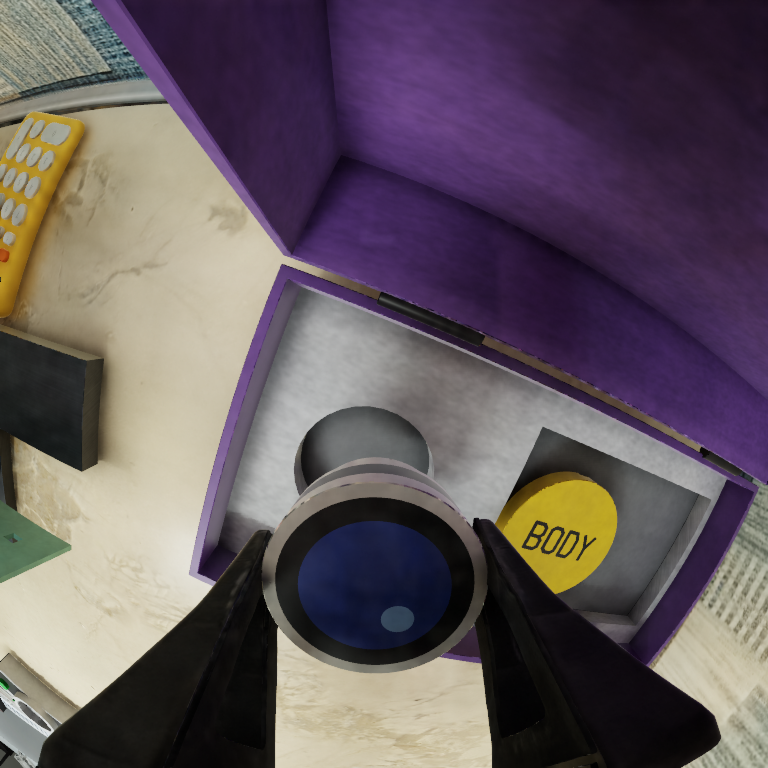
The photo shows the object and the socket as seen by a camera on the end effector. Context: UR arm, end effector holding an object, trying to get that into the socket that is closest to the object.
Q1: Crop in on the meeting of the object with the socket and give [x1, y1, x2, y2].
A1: [170, 370, 550, 750]
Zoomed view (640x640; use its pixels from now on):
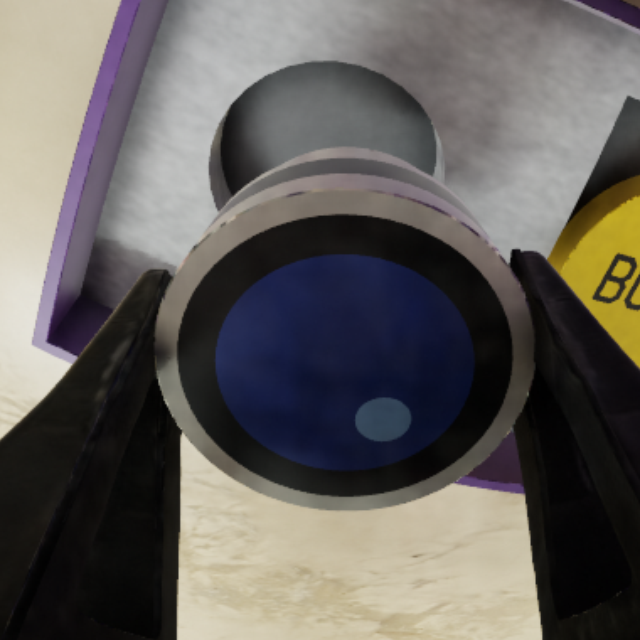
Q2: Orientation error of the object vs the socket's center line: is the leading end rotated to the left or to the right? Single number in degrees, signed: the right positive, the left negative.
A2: 0.8
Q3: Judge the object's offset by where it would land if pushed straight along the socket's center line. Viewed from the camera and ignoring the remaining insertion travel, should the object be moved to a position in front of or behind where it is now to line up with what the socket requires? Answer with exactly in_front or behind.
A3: in_front
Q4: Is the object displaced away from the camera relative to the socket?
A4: Yes
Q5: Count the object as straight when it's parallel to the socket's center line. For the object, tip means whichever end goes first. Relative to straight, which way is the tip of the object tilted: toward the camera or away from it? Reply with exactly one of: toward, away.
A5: away
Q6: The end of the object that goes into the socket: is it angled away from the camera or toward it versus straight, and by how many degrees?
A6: Away from the camera, 8.8°
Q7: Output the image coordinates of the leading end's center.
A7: (346, 262)
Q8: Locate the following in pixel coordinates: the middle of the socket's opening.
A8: (326, 177)
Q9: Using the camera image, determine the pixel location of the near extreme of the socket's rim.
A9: (330, 60)
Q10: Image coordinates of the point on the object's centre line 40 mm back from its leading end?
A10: (345, 352)
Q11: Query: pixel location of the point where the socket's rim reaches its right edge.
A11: (445, 181)
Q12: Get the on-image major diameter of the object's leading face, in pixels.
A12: 237 px
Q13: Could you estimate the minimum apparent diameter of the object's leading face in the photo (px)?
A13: 217 px
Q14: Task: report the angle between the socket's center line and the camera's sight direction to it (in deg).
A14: 21.4 deg
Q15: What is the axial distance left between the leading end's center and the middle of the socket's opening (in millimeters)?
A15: 28 mm
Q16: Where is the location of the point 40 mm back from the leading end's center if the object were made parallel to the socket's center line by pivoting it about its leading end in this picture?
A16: (347, 385)
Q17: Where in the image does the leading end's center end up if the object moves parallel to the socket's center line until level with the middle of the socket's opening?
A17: (346, 207)
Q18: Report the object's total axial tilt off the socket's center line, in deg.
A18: 8.8 deg
